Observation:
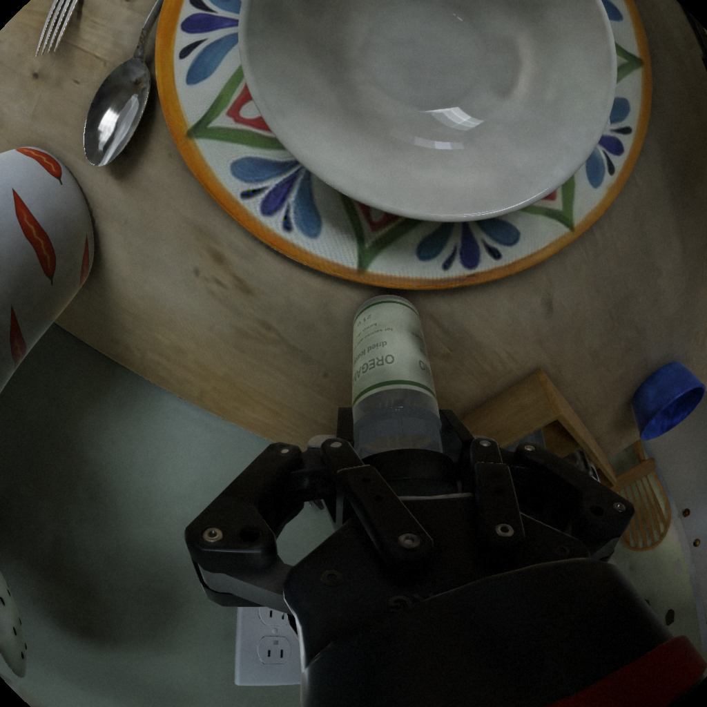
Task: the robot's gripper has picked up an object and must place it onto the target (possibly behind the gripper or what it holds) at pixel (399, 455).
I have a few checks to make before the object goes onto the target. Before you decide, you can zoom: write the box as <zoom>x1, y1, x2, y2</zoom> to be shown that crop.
<zoom>310, 390, 470, 550</zoom>
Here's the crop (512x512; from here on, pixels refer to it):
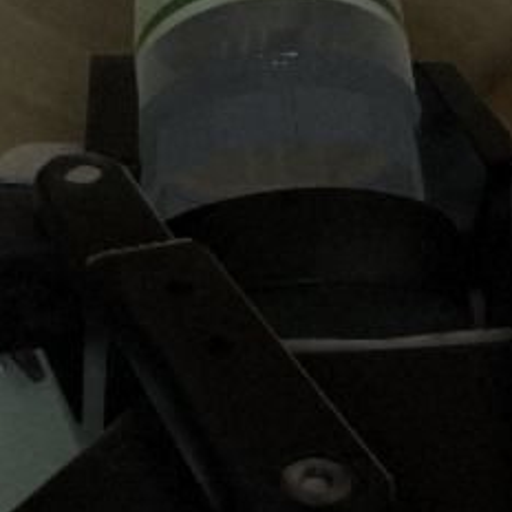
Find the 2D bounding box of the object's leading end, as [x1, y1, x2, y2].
[117, 185, 462, 334]
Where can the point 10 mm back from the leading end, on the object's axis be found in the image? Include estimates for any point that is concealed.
(296,333)
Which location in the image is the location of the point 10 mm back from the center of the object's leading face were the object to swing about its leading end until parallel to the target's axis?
(296,333)
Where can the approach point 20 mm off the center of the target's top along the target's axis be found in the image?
(295,329)
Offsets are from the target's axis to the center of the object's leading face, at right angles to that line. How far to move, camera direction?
3 mm away from the camera.
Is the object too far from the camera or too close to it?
Too close to the camera, by 3 mm.
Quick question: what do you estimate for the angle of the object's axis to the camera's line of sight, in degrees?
65.2°
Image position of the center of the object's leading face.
(291,270)
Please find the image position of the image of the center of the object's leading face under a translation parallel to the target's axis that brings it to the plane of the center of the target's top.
(284,201)
